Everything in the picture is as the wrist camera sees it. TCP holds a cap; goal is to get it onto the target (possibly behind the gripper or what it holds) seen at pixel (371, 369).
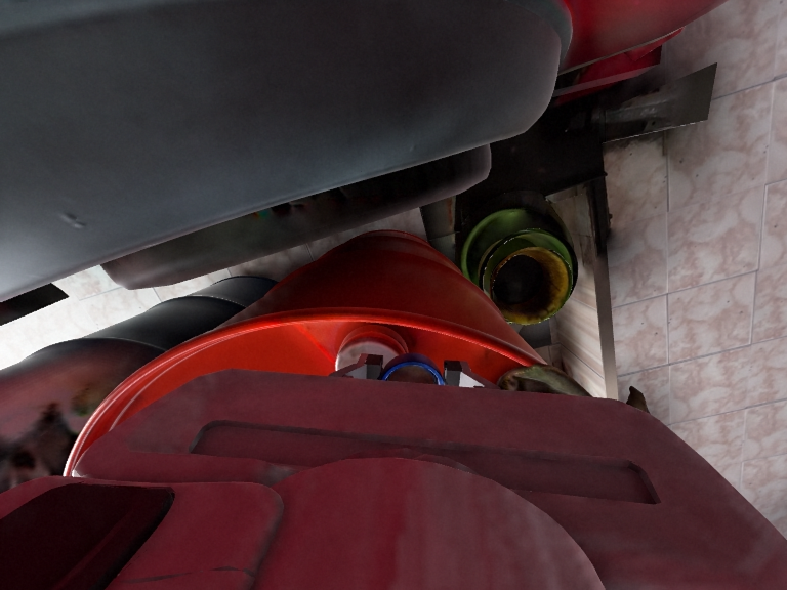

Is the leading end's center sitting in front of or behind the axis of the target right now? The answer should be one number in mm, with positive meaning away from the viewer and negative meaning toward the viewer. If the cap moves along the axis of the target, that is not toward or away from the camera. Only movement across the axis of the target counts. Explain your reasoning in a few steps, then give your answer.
Leading end at x=411, y=379, target at x=371, y=369
Gap along the axis ≈ 20.1 mm
Pushed straight on, it lands at x=409, y=362
Its miss has a component of 7.9 px toward the viewer
Scale that way ≈ 1.19 px/mm
Offset = 7.9 / 1.19 = 6.6 mm
Answer: -6.6

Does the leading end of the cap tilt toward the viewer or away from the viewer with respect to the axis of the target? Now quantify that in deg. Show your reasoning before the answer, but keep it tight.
If it were straight, the cap would be seen about 34° from end-on
It's seen about 34° from end-on
Its rear end leans 34 - 34 = 0°
Answer: 0 degrees
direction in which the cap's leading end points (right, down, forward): [0.01, -0.30, 0.96]
